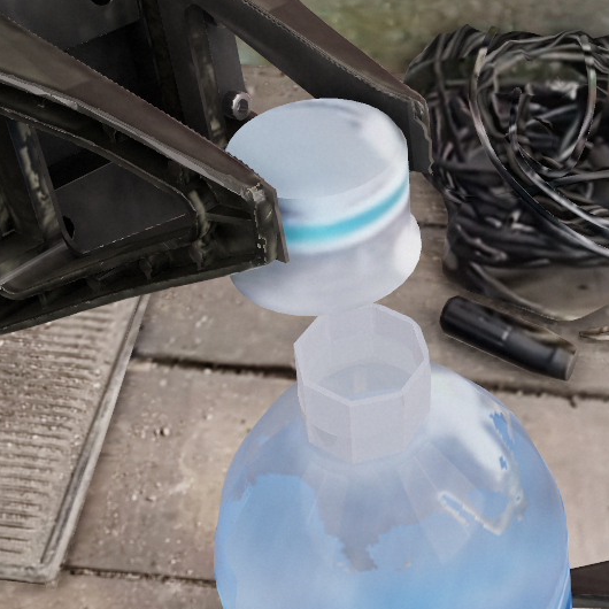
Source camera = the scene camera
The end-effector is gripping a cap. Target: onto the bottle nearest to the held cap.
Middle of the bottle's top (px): [360, 352]
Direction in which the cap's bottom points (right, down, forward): [0.07, 0.71, 0.70]
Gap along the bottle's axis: 35 mm
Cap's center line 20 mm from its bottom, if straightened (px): [318, 163]
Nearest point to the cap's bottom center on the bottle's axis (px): [356, 227]
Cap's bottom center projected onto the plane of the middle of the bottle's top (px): [332, 375]
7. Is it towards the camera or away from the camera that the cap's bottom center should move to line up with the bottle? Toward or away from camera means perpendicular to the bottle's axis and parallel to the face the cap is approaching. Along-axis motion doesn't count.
Away
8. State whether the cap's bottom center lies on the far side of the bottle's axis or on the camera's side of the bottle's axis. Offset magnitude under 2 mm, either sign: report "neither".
Camera's side
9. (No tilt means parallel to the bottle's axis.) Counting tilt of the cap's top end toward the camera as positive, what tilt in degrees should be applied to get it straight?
5°
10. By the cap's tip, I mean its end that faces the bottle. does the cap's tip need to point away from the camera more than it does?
yes
